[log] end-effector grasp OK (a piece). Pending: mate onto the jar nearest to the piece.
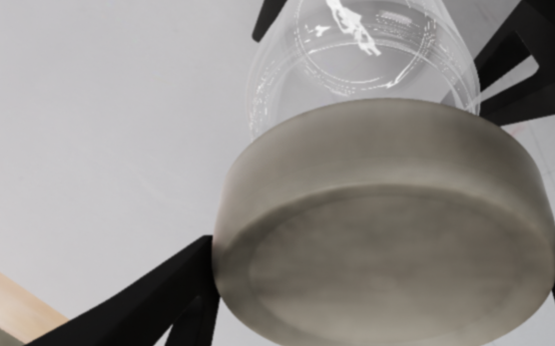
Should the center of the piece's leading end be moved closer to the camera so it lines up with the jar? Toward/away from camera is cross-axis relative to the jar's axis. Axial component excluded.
yes
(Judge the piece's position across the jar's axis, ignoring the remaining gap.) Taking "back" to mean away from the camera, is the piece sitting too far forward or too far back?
too far back
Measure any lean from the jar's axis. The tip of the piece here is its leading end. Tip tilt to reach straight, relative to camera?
7.2° away from the camera.
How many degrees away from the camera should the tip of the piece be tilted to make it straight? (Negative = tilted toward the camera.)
7.2°
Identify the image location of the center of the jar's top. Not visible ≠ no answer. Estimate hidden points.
x=362, y=144
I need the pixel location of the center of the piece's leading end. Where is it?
x=380, y=224
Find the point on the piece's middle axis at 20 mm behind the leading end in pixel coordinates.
x=383, y=294
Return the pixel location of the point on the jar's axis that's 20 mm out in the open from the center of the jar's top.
x=363, y=185
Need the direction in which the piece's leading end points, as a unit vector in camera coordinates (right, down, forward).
[0.01, -0.65, 0.76]
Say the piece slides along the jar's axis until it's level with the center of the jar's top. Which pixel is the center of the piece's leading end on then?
x=376, y=152
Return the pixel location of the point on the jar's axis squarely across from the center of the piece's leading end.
x=363, y=215
